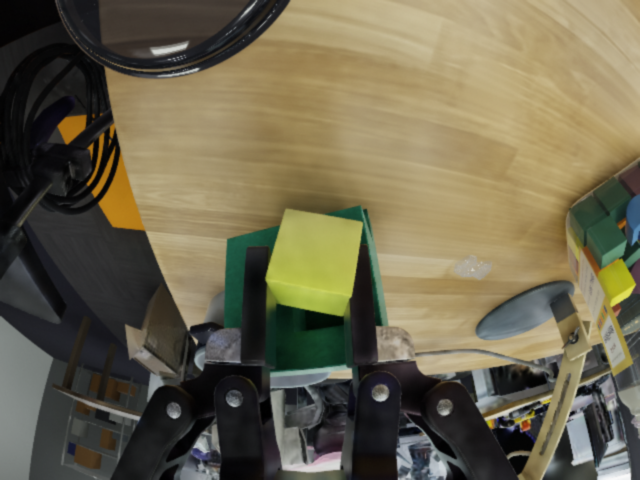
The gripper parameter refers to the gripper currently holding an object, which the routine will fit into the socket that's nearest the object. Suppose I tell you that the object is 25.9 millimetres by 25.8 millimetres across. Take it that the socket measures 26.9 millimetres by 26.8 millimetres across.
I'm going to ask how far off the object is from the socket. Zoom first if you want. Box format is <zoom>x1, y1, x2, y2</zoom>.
<zoom>240, 190, 430, 380</zoom>
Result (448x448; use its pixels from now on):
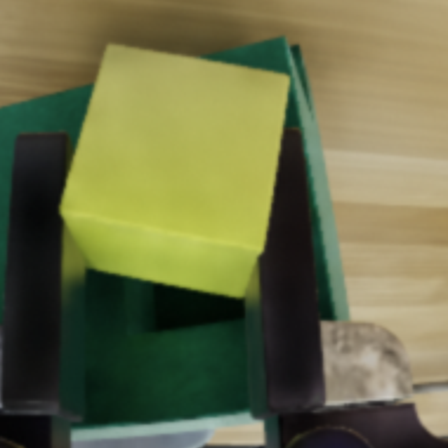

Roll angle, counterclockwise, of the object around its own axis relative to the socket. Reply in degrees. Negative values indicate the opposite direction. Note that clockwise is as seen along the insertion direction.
-17

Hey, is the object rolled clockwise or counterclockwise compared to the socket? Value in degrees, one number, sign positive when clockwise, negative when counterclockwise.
17

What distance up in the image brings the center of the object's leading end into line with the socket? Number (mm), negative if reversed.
-4.7

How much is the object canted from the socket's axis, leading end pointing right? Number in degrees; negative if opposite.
-18

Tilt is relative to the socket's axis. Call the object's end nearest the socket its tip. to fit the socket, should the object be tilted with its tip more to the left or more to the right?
right

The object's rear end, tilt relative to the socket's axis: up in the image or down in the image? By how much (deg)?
1° up

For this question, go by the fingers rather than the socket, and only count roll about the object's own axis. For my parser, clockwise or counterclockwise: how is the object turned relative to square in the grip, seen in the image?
clockwise

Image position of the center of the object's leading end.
(178, 209)

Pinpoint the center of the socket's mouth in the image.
(195, 248)

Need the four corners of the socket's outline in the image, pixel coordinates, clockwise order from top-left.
(117, 191), (261, 161), (283, 311), (127, 335)

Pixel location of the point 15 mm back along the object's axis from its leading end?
(179, 173)

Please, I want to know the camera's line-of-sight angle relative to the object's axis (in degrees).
20

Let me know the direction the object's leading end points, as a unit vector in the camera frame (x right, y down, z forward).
[-0.02, 0.46, 0.89]

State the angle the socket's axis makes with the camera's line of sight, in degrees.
23

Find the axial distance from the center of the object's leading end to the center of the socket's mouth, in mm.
7.5

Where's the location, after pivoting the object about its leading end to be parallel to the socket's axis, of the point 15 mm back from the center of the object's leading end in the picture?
(147, 176)

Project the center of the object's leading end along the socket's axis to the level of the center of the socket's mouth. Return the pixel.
(192, 222)

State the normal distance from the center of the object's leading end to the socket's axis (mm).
4.7

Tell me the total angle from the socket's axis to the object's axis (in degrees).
18
